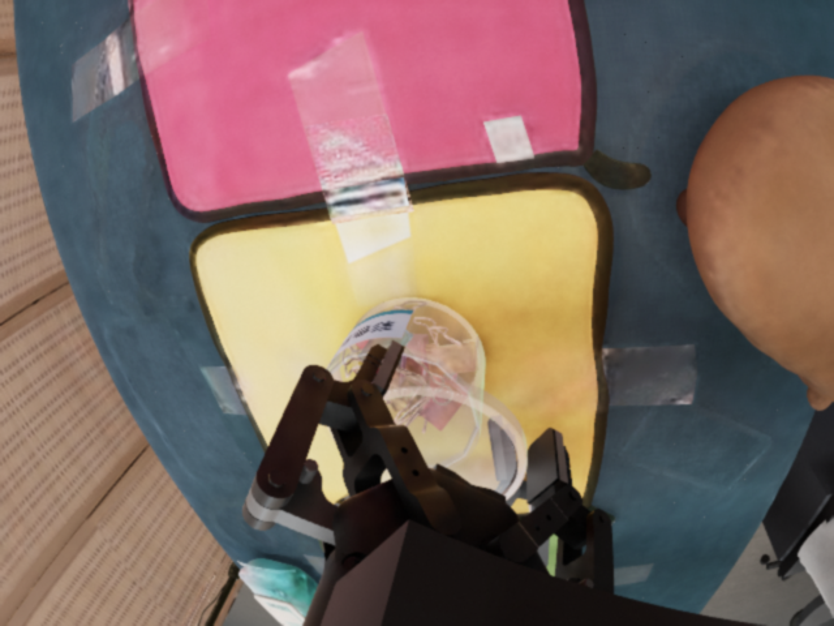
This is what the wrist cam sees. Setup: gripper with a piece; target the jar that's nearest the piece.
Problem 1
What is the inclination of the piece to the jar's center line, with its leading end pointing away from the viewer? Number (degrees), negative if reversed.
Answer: 0
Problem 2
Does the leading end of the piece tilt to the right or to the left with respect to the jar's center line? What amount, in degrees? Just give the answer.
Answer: 0 deg
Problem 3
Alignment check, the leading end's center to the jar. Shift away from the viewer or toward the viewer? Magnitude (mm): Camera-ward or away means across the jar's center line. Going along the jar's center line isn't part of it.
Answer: 3 mm toward
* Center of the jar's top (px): (395, 420)
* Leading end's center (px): (433, 450)
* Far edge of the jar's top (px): (384, 471)
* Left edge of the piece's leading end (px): (344, 425)
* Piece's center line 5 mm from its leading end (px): (431, 457)
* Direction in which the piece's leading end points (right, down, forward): [0.18, -0.44, 0.88]
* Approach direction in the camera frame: [0.18, -0.44, 0.88]
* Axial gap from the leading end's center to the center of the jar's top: 13 mm
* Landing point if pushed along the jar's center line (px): (436, 435)
